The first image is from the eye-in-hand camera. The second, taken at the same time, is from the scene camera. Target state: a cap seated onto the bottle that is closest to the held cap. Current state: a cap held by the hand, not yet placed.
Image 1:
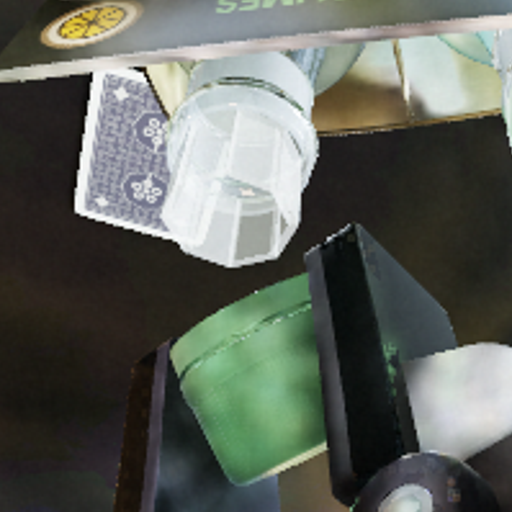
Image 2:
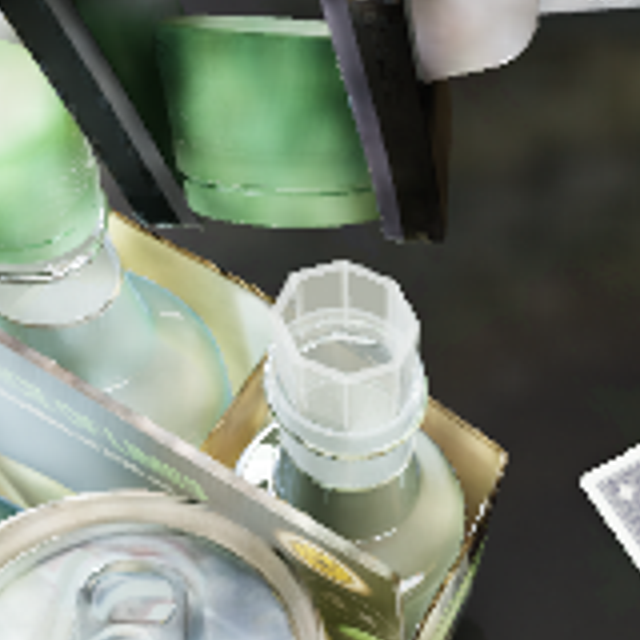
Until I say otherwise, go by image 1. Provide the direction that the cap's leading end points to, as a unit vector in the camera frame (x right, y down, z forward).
[-0.46, -0.77, 0.44]
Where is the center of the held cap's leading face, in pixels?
[258, 317]
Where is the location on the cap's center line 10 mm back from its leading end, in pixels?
[293, 385]
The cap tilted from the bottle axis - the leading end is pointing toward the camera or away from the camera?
Toward
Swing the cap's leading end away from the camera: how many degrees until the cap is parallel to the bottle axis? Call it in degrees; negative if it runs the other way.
21
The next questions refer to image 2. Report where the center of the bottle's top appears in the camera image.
[345, 320]
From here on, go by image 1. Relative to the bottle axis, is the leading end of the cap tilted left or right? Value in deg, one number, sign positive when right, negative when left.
-32
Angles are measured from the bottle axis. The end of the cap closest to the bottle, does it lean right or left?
It leans left.
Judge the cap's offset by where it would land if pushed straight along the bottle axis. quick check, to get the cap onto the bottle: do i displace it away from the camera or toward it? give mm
away from the camera, 3 mm
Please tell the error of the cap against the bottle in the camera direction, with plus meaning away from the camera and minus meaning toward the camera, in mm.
-3 mm
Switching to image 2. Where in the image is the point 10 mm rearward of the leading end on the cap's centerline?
[282, 112]
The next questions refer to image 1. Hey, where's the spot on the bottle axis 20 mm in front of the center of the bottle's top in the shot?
[212, 326]
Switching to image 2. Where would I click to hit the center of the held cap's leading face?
[295, 203]
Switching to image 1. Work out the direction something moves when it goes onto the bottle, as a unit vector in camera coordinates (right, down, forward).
[0.01, -0.56, 0.83]
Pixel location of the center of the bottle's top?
[228, 220]
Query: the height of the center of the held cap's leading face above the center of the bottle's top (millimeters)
20
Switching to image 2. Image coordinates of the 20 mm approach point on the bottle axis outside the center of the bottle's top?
[343, 225]
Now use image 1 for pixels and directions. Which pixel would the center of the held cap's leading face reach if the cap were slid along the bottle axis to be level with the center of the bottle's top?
[269, 213]
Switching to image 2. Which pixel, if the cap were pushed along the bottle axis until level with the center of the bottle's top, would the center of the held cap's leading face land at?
[304, 300]
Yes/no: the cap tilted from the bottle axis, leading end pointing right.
Yes
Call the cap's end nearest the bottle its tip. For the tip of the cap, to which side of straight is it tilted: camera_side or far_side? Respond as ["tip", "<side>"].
["tip", "camera_side"]
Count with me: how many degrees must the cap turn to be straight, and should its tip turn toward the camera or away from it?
38 degrees, away from the camera.
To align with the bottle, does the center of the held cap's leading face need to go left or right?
Right
